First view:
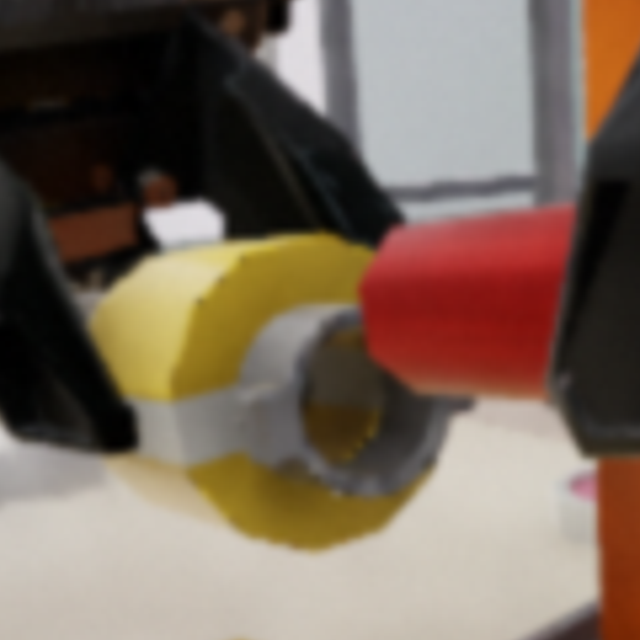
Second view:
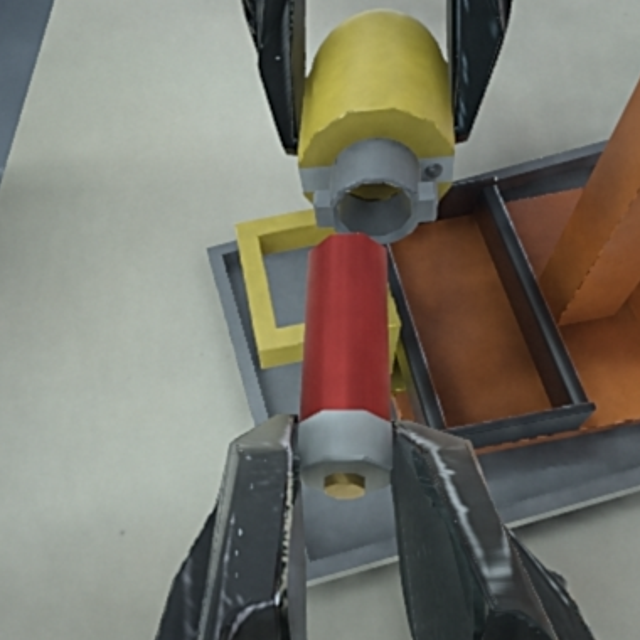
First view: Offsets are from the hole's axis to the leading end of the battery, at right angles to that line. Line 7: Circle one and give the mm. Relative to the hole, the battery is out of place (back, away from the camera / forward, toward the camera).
Forward, toward the camera, 7.2 mm
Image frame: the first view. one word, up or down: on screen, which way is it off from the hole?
up
